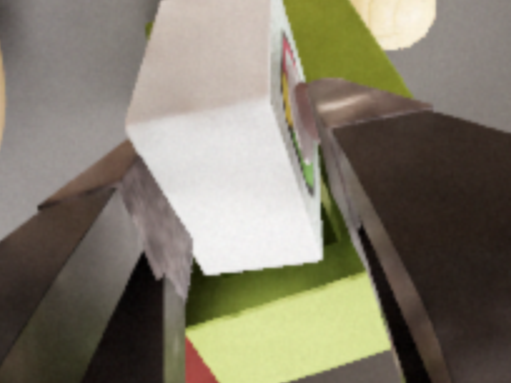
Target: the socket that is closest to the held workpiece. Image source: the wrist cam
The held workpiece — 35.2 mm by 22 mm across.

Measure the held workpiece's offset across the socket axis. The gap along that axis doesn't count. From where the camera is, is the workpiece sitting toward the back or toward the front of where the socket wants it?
front

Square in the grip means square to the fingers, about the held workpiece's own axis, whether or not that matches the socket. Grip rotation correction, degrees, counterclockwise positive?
+7°

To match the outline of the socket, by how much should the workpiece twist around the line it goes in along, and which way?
Anticlockwise, 14°.
